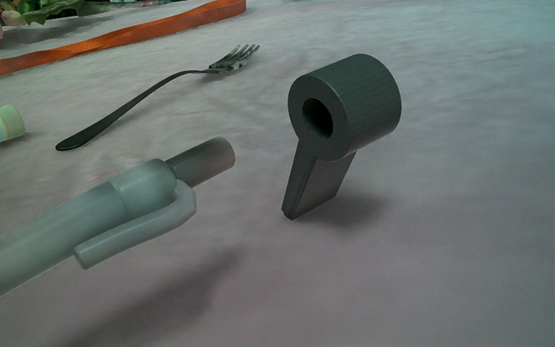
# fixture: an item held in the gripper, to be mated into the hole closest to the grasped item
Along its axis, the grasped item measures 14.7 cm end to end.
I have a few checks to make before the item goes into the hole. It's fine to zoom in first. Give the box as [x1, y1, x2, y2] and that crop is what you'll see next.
[60, 40, 360, 340]
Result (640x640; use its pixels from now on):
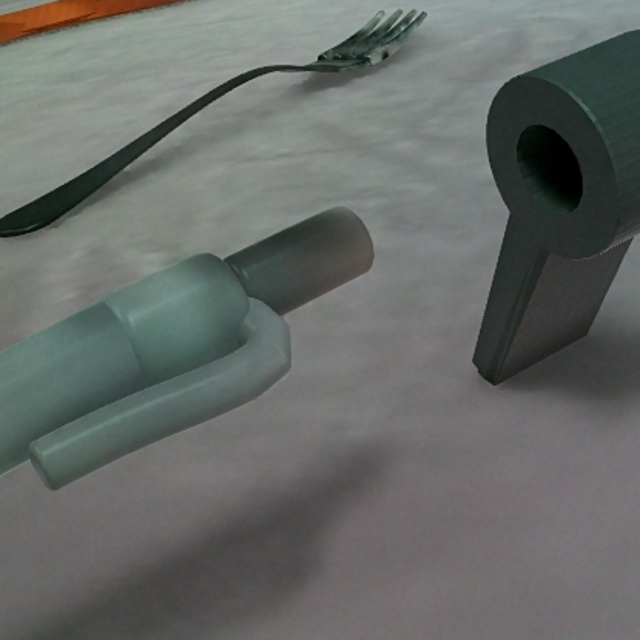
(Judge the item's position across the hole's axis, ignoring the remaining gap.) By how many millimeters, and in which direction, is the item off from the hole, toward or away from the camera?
4.5 mm away from the camera
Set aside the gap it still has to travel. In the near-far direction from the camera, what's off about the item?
It's too far from the camera.
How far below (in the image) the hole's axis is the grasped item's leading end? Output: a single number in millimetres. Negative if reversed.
-2.8
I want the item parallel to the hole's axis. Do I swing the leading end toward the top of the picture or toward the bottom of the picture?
Down
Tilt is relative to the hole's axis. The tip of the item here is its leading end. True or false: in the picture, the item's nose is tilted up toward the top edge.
True
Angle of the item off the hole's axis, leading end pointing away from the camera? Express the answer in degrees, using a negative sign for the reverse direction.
-1
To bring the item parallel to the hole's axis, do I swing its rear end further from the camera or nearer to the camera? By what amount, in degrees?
Nearer, 1°
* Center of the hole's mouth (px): [548, 169]
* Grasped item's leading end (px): [357, 235]
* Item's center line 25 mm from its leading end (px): [210, 313]
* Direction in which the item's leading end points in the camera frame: [0.75, -0.44, 0.50]
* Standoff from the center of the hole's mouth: 32.6 mm
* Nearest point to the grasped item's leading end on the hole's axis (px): [379, 247]
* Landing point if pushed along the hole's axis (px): [525, 160]
